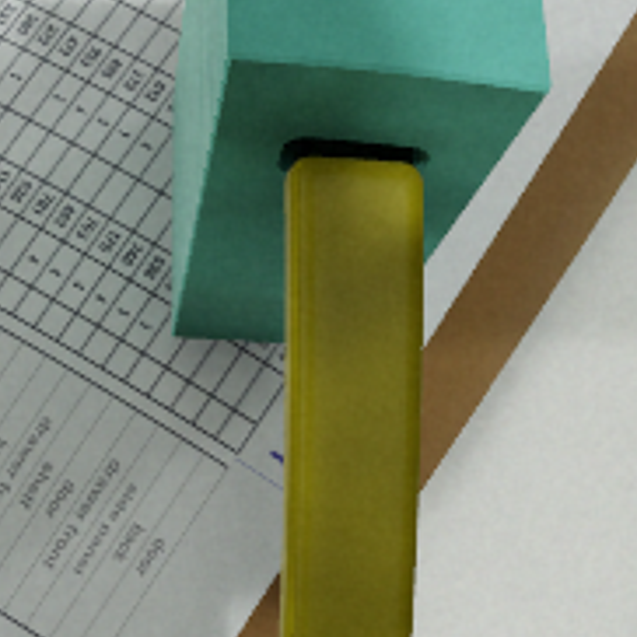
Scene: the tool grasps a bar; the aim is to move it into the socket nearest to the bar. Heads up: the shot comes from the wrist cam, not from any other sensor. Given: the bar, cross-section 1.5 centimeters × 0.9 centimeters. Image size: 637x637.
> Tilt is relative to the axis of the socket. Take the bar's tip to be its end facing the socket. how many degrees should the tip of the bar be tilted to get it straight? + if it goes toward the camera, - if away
-14°
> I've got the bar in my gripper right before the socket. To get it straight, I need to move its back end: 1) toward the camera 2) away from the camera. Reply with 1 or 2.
1
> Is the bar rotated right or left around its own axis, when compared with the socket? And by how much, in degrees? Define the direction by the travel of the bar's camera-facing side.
0 degrees
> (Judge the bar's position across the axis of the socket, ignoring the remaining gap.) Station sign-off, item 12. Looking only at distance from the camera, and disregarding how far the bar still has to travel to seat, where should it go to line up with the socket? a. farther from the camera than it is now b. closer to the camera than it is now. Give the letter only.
a
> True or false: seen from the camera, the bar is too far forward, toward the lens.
True
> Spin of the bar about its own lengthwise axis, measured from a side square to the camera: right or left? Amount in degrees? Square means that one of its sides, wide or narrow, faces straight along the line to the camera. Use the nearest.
right, 10 degrees
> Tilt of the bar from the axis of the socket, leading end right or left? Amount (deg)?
right, 1 degree
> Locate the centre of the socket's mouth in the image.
[353, 161]
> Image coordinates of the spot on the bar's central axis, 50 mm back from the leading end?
[346, 596]
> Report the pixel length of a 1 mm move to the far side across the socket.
3.5
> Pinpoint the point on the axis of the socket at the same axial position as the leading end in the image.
[353, 170]
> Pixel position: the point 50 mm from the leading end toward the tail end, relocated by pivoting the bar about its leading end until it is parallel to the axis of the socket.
[355, 598]
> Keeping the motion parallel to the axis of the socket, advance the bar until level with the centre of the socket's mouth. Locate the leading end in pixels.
[352, 153]
